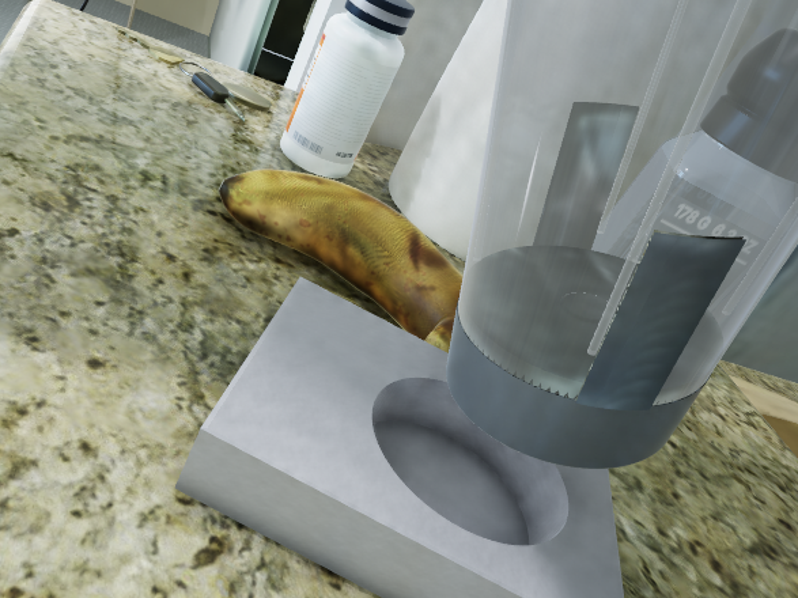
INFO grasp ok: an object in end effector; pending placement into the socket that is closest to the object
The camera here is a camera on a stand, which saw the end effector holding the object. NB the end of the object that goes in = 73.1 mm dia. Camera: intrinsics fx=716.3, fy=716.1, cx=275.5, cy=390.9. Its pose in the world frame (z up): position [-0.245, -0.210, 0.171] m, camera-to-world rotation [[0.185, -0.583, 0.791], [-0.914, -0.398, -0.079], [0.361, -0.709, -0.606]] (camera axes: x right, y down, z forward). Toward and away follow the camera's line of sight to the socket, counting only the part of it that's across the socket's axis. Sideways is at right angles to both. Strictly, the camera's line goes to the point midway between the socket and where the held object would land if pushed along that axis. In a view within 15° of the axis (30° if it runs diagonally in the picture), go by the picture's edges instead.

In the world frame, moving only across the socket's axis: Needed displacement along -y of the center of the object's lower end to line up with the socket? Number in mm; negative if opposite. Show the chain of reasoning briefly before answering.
Move right ≈ -8.2 mm, along [-0.43, -0.90, 0.00]
Move to the far side ≈ -6.0 mm, along [0.90, -0.43, 0.00]
y: -8.2 × -0.9 + -6.0 × -0.43 = 10.0 mm
=> -10.0
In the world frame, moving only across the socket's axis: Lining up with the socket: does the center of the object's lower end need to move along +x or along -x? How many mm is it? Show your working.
Move right ≈ -8.2 mm, along [-0.43, -0.90, 0.00]
Move to the far side ≈ -6.0 mm, along [0.90, -0.43, 0.00]
x: -8.2 × -0.43 + -6.0 × 0.9 = -1.9 mm
=> 1.9 mm -x
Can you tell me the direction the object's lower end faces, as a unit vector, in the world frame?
[0.07, -0.32, -0.95]
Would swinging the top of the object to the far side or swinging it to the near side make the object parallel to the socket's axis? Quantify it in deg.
12° to the far side
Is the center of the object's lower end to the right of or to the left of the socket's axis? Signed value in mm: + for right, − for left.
8.2
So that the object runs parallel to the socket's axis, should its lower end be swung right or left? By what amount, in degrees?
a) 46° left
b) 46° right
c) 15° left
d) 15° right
c
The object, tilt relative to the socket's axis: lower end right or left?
Right
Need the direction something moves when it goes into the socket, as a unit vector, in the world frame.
[0.00, 0.00, -1.00]
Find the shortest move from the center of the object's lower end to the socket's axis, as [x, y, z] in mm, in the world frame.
[-1.9, 10.0, 0.0]
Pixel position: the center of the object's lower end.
(555, 390)
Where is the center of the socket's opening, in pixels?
(471, 453)
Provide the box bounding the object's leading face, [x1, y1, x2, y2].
[445, 326, 671, 471]
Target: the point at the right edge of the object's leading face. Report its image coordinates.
(667, 441)
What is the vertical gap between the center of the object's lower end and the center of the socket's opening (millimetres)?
35.0
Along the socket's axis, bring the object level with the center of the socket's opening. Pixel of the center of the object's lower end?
(496, 461)
